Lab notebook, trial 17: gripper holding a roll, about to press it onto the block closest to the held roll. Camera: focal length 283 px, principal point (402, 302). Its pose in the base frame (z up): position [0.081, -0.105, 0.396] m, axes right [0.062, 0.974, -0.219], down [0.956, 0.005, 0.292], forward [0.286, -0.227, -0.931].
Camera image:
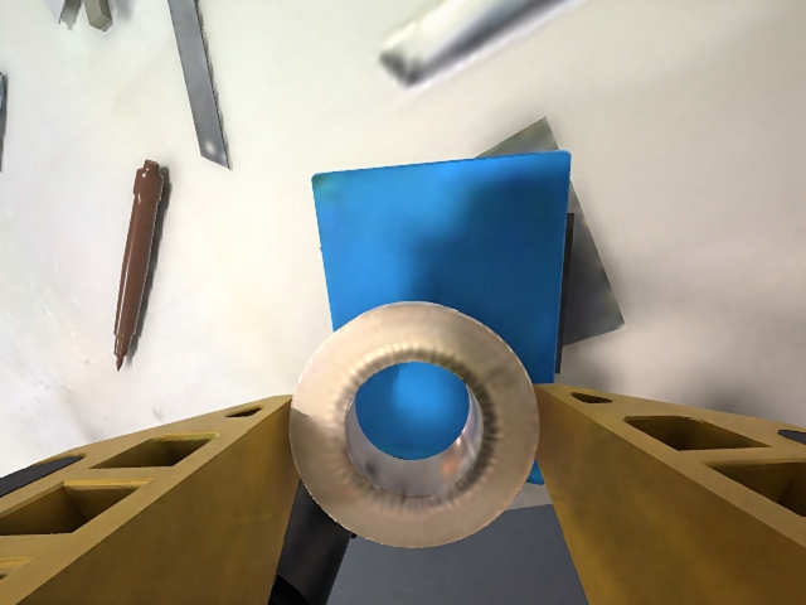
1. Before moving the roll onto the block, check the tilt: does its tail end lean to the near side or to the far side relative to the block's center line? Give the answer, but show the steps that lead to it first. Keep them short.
If it were straight, the roll would be seen about 39° from end-on
It's seen about 23° from end-on
Its tail end leans 39 - 23 = 16° to the near side, so its leading end points to the far side
Answer: Near side
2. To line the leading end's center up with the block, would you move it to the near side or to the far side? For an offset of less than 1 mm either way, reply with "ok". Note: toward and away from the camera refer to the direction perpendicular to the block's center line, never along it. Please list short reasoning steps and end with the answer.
Leading end at (412, 404), block at (436, 343)
Gap along the axis ≈ 16.4 mm
Pushed straight on, it lands at (422, 372)
Its miss has a component of 31.7 px to the far side
Scale that way ≈ 2.89 px/mm
Offset = 31.7 / 2.89 = 11.0 mm
Answer: Near side
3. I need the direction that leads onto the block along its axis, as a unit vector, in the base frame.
[0.00, 0.00, -1.00]
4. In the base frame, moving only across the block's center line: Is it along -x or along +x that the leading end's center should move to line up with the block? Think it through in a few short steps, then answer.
Move right ≈ 1.8 mm, along [0.27, 0.96, 0.00]
Move to the far side ≈ -10.9 mm, along [0.96, -0.27, 0.00]
x: 1.8 × 0.27 + -10.9 × 0.96 = -10.0 mm
Answer: -x
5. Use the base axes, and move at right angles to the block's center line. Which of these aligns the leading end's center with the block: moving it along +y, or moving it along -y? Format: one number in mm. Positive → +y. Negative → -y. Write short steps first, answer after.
Move right ≈ 1.8 mm, along [0.27, 0.96, 0.00]
Move to the far side ≈ -10.9 mm, along [0.96, -0.27, 0.00]
y: 1.8 × 0.96 + -10.9 × -0.27 = 4.7 mm
Answer: 4.7
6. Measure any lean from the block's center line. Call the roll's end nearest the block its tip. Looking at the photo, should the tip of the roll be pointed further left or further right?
It should be pointed further right.
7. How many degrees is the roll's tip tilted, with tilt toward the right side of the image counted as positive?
-9°
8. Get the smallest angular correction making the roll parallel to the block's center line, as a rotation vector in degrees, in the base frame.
[13, 13, 0]
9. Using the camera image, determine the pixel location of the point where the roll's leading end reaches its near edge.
(435, 303)
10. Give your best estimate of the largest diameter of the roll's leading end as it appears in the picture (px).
208 px
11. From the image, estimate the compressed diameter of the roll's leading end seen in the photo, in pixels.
202 px
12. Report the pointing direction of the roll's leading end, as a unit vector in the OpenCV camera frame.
[0.00, -0.06, 1.00]
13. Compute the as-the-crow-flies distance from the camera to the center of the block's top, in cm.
8.6 cm
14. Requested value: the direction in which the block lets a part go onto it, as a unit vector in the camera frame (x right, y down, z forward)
[0.22, -0.29, 0.93]
